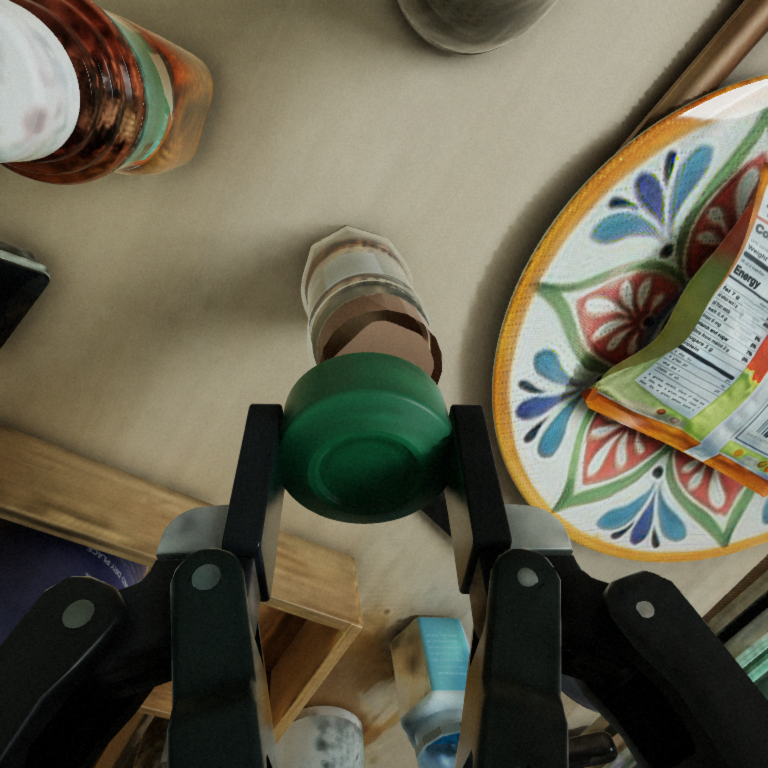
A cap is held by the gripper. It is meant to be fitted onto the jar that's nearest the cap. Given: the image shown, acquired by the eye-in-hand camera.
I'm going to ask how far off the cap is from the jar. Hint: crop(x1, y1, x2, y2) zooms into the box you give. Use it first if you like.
crop(200, 240, 470, 510)
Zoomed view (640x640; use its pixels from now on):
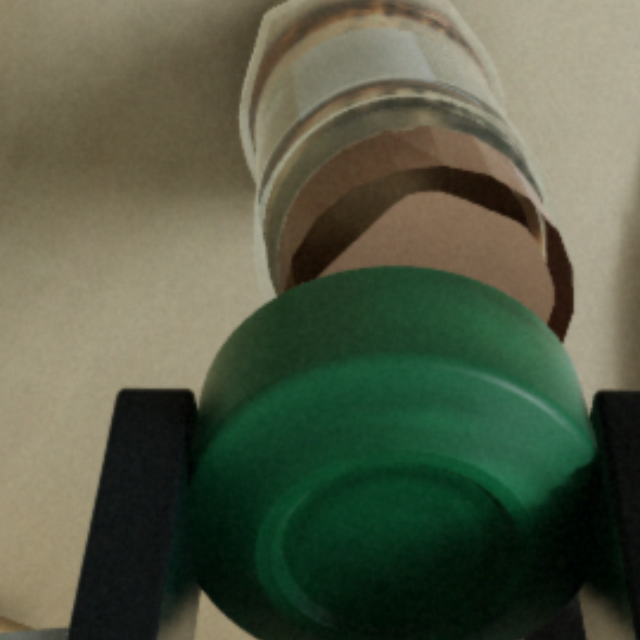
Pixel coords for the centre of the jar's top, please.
[433, 312]
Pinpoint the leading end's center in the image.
[392, 425]
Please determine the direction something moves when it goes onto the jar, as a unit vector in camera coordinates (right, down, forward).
[-0.12, -0.43, 0.90]
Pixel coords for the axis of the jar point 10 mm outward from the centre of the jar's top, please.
[443, 348]
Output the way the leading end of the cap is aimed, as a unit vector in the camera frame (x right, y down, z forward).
[-0.05, -0.59, 0.81]
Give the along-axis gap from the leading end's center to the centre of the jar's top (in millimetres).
23
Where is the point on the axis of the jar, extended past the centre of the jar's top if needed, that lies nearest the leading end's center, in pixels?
[459, 402]
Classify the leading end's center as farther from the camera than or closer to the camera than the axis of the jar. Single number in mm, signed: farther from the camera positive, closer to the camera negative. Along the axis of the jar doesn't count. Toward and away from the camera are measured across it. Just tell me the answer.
1
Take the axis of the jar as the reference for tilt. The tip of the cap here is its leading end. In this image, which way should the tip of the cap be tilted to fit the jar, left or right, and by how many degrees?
Left, 6 degrees
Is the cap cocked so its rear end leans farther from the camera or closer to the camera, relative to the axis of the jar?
Farther
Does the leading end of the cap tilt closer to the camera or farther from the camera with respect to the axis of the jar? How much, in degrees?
10 degrees closer
